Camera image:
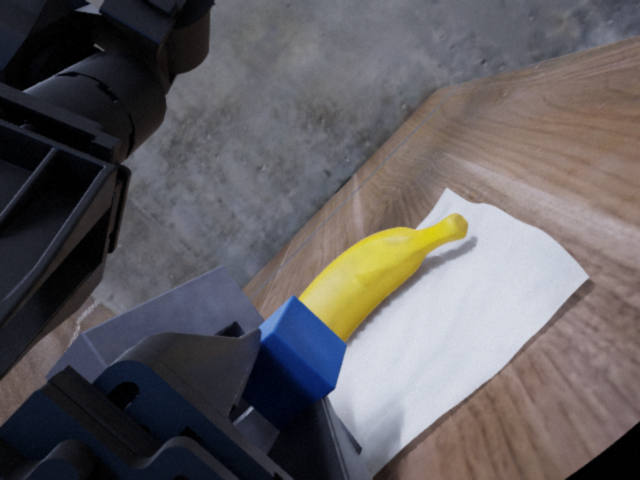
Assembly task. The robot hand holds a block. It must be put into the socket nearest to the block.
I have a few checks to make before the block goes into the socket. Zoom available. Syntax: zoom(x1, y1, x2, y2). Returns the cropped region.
zoom(130, 240, 370, 480)
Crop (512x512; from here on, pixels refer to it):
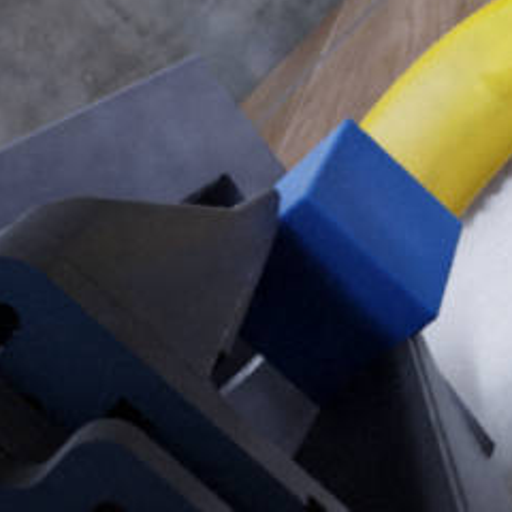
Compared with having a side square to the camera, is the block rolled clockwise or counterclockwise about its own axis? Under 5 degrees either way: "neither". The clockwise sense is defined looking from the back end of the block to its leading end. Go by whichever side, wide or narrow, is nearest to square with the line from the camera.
Counterclockwise
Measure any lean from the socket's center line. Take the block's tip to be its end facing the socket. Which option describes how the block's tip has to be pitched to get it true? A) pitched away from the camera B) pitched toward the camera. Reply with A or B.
A
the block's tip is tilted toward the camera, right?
yes
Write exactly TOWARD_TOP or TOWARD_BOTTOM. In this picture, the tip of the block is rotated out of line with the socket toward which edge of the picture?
TOWARD_BOTTOM
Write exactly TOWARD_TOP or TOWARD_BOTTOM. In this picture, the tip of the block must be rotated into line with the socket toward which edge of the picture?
TOWARD_TOP
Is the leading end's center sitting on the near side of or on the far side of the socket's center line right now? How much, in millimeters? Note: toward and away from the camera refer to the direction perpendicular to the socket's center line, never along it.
Far side, 1 mm
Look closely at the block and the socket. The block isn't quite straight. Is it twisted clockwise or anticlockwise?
anticlockwise
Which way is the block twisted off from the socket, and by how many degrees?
Counterclockwise, 13.9°
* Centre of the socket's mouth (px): (224, 276)
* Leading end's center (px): (283, 304)
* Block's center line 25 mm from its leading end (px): (388, 212)
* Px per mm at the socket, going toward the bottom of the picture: 6.3
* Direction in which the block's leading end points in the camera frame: [-0.67, 0.65, 0.37]
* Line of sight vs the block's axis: 53.6 degrees
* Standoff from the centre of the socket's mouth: 5 mm
